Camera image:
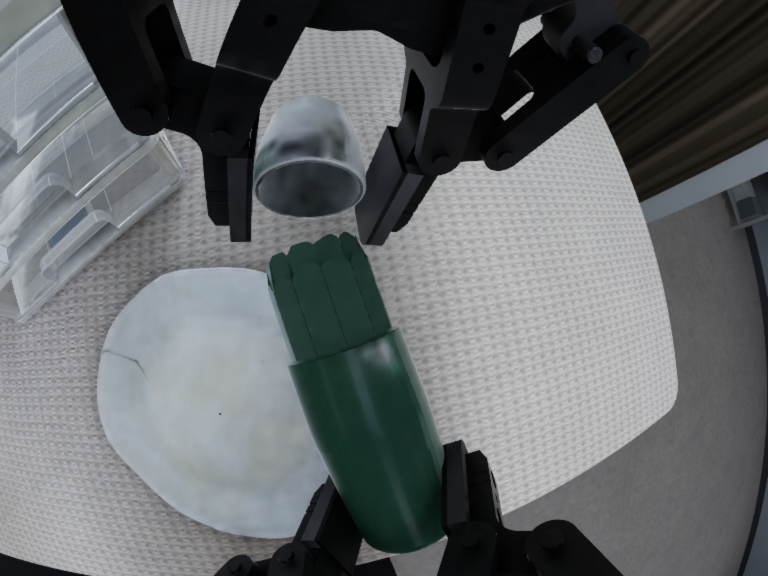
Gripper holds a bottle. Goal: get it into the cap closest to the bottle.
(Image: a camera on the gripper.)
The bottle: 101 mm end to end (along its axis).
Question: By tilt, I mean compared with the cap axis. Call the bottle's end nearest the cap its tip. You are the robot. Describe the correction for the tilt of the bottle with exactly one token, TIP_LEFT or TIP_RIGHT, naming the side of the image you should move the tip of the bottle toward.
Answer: TIP_RIGHT
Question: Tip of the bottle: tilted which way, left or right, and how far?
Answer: 16° to the left
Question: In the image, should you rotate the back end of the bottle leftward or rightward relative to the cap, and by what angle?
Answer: Leftward, 16°
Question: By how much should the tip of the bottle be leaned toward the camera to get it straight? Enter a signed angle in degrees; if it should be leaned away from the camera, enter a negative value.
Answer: -10°
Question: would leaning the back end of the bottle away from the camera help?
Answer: no
